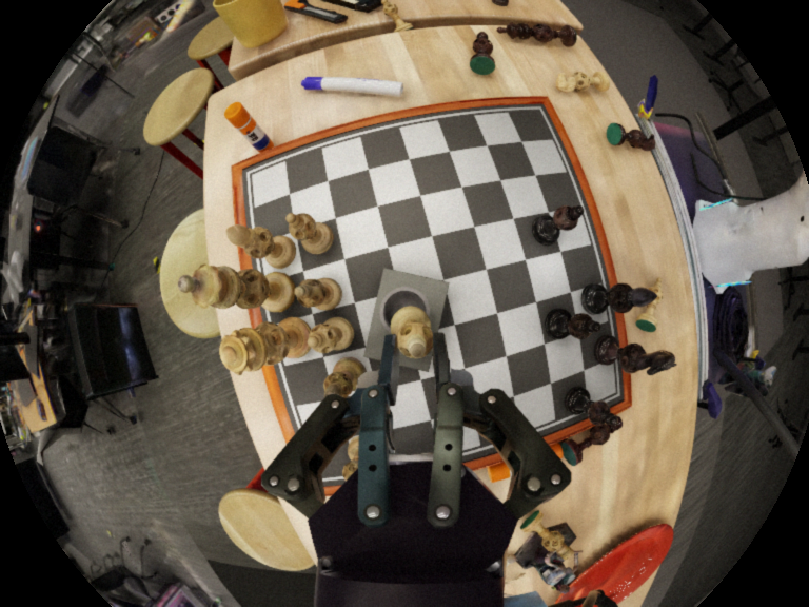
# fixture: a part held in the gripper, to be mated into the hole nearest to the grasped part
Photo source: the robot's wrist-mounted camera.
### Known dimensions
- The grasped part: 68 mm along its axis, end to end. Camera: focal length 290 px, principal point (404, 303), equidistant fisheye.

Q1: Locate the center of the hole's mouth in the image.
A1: (404, 312)
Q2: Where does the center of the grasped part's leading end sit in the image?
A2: (410, 325)
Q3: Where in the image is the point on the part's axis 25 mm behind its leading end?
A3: (412, 333)
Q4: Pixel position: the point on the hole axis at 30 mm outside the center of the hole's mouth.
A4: (403, 313)
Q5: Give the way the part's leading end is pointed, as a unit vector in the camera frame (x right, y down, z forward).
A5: [-0.05, -0.12, 0.99]
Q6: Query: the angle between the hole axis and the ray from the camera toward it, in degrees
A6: 1
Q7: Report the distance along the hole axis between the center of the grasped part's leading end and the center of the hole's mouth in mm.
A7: Can't tell exactly when looking along the axis: roughly 0 to 20 mm. A look from the side would help.
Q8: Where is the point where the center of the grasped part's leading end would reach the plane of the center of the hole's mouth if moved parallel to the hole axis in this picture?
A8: (410, 325)
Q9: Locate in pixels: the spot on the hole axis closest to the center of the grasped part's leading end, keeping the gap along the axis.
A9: (404, 312)
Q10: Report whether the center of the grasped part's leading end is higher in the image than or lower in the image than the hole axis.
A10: Lower
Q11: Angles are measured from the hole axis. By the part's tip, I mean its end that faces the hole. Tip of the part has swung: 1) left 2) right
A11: 1
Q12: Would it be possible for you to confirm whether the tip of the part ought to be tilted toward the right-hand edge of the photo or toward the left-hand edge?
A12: It ought to be tilted toward the right-hand edge.
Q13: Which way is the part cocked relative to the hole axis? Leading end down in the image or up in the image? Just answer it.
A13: Up
